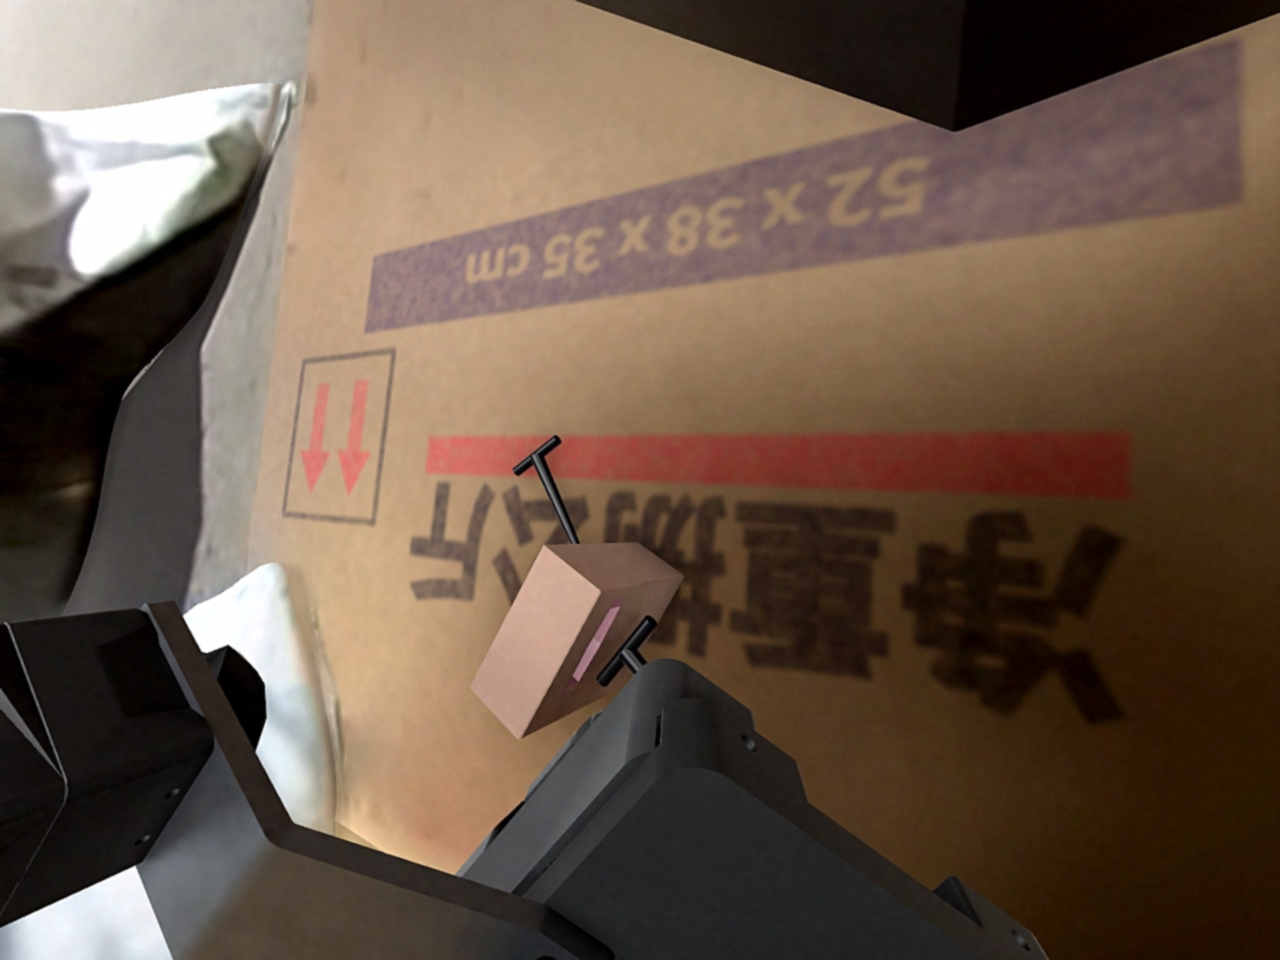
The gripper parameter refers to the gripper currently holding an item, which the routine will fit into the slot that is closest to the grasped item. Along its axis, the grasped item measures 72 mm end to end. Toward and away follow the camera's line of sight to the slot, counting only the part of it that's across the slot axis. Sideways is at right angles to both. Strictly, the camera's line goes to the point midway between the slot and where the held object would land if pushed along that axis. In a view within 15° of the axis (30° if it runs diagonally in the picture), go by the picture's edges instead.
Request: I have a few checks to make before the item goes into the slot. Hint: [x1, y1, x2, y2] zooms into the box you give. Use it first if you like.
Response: [510, 550, 690, 730]
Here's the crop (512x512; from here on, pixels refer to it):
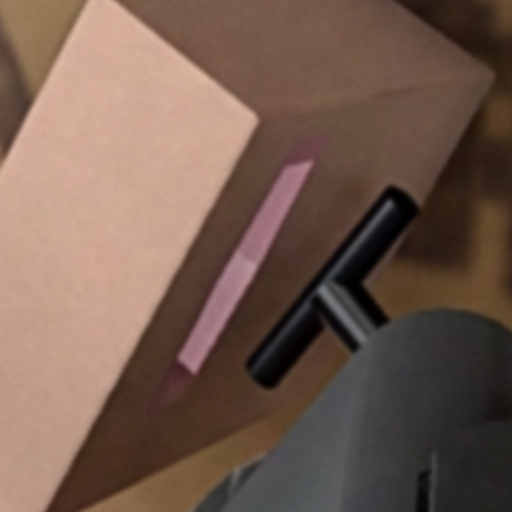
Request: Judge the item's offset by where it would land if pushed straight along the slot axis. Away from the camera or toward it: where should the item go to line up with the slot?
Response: Toward it
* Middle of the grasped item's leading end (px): [318, 272]
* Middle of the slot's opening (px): [238, 274]
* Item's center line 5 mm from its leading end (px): [345, 305]
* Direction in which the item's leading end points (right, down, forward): [-0.63, -0.61, 0.48]
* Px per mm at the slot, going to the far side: 3.0
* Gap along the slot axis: 6.0 mm
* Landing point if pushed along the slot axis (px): [280, 240]
